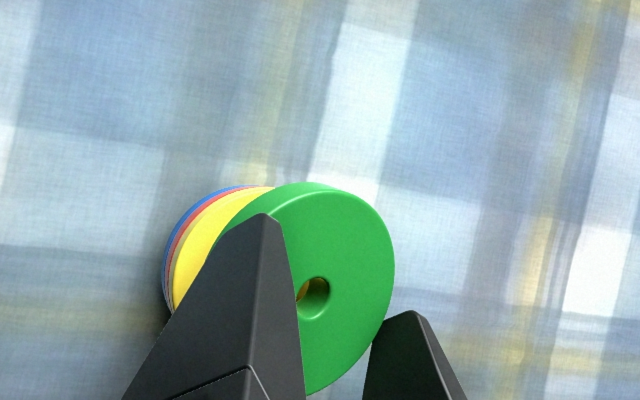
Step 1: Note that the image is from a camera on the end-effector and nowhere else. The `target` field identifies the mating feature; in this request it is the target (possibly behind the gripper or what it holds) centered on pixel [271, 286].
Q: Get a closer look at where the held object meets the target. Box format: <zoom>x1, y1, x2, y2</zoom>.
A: <zoom>50, 30, 420, 400</zoom>
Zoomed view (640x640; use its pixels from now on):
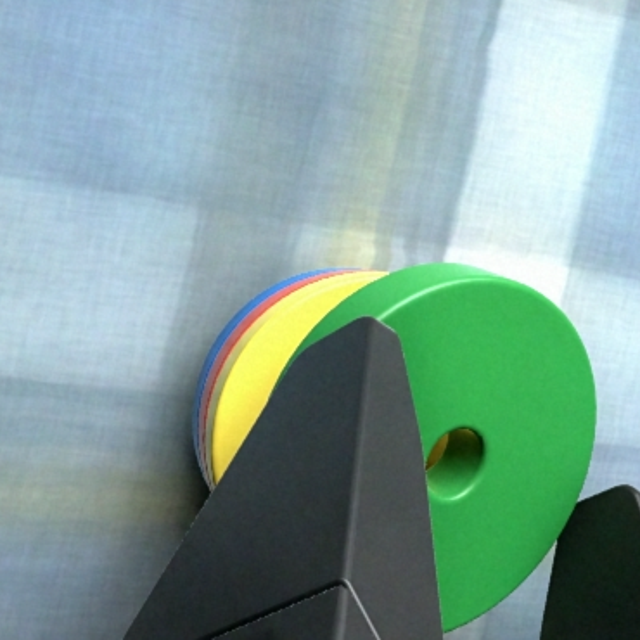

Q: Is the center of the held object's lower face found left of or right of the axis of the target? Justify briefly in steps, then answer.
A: Leading end at (417, 440), target at (383, 443)
Gap along the axis ≈ 12.2 mm
Pushed straight on, it lands at (390, 423)
Its miss has a component of 6.2 px right
Scale that way ≈ 7.63 px/mm
Offset = 6.2 / 7.63 = 0.8 mm
Answer: right

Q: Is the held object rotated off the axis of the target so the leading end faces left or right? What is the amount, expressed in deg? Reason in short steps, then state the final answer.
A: Leading end at (417, 440)
10 mm back along its center line: (468, 471)
If it were straight, that would be at (444, 457)
The difference has a component of 26.4 px right
At about 8.7 px/mm, that's 26.4 / 8.7 = 3.0 mm
Its back end leans asin(3.0 / 10) = 17° that way, so its leading end points left
Answer: left, 17°

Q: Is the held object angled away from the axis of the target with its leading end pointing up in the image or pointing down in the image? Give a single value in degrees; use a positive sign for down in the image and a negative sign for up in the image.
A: -11

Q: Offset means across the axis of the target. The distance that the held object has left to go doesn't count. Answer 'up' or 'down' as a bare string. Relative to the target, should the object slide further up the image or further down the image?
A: down

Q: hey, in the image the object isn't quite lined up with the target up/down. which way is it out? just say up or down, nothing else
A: up
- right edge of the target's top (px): (541, 432)
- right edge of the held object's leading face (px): (556, 411)
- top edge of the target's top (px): (383, 272)
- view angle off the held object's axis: 41°
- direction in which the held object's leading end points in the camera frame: [-0.59, -0.24, 0.77]
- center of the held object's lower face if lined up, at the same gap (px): (411, 462)
